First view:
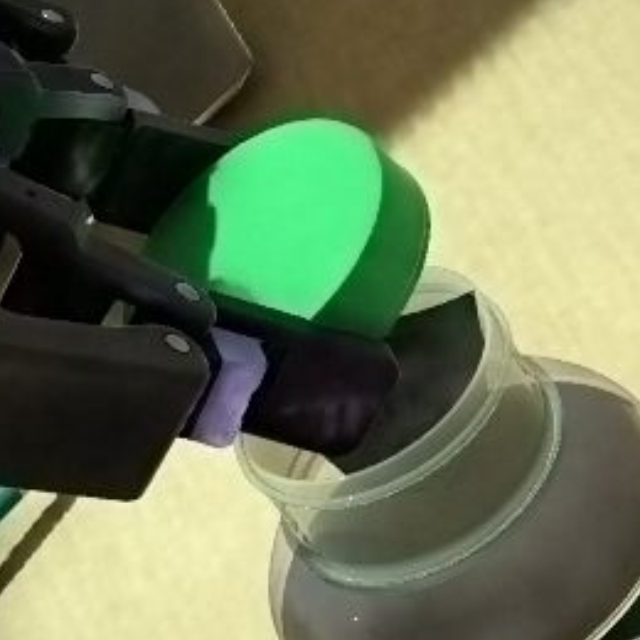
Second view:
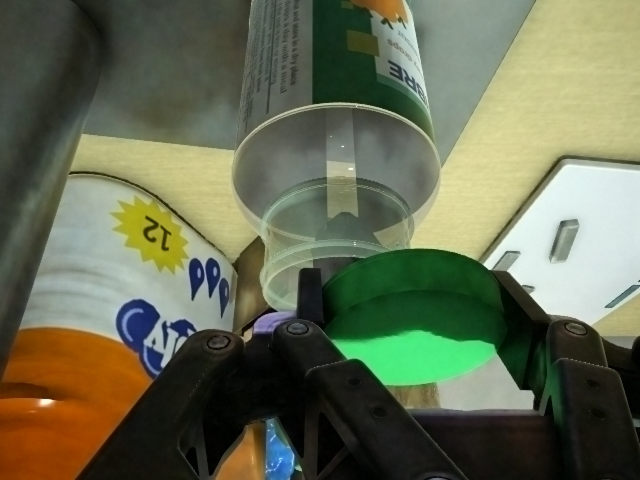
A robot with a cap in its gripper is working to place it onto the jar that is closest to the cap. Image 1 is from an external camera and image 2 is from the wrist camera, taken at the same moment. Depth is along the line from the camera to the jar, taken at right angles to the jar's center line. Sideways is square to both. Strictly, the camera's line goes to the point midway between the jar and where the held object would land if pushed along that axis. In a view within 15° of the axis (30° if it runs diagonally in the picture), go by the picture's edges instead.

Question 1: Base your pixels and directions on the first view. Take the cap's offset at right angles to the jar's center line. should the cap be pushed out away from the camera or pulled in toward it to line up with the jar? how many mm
pulled in toward the camera, 21.9 mm
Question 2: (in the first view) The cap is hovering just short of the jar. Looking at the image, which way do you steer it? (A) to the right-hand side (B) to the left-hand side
A
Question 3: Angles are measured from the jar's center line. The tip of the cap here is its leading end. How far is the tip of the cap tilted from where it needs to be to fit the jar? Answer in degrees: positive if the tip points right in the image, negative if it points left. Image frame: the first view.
+9.1°
